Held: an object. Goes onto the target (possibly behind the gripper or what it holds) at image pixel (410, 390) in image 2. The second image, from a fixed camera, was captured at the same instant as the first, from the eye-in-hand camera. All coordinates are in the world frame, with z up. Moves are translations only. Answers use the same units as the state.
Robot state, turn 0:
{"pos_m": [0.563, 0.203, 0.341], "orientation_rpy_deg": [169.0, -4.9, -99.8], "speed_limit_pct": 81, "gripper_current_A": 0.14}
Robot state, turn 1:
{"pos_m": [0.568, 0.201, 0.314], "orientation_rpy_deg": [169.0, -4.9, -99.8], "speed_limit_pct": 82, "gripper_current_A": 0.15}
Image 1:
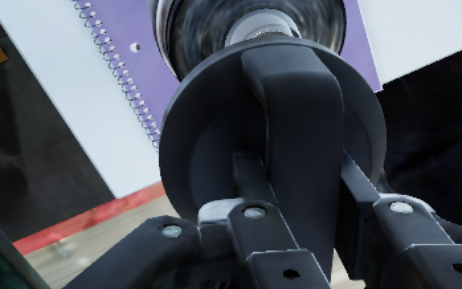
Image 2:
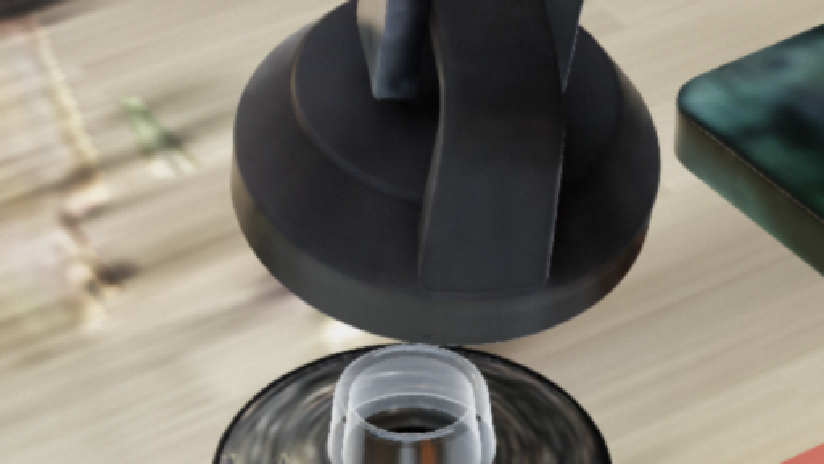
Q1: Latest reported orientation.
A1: [169.0, -4.9, -99.8]
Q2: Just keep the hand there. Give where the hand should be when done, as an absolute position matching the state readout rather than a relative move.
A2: [0.568, 0.201, 0.314]
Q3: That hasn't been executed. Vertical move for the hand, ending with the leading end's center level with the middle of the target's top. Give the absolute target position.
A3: [0.568, 0.201, 0.281]
